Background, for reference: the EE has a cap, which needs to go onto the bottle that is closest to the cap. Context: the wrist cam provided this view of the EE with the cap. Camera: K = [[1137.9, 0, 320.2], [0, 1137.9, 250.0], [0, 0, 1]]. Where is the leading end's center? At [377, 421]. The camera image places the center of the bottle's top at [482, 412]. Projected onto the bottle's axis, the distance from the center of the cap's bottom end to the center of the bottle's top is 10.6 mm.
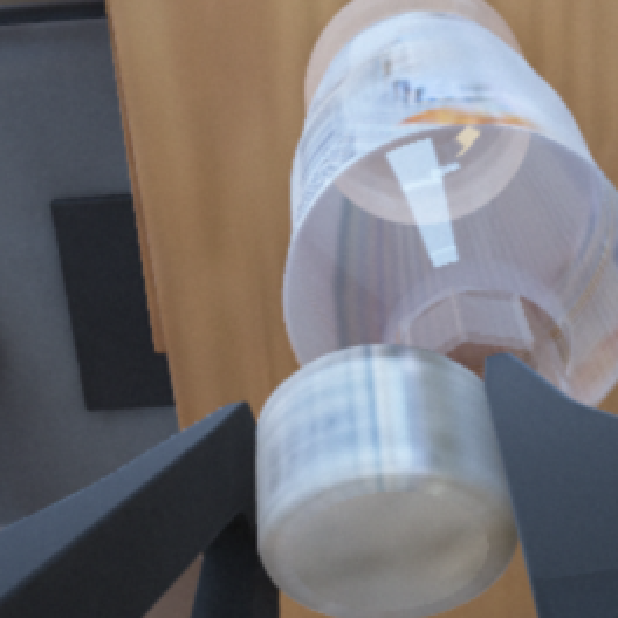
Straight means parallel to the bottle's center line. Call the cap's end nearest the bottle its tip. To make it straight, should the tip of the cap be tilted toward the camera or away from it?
The tip should be tilted 18° away from the camera.
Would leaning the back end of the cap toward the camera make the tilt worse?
No
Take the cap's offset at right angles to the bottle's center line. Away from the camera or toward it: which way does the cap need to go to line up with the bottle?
away
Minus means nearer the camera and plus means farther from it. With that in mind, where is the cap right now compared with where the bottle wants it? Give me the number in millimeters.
-6.7 mm
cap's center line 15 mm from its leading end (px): [386, 521]
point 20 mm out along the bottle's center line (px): [501, 498]
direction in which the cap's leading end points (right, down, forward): [-0.03, -0.63, 0.77]
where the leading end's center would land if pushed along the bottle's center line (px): [375, 380]
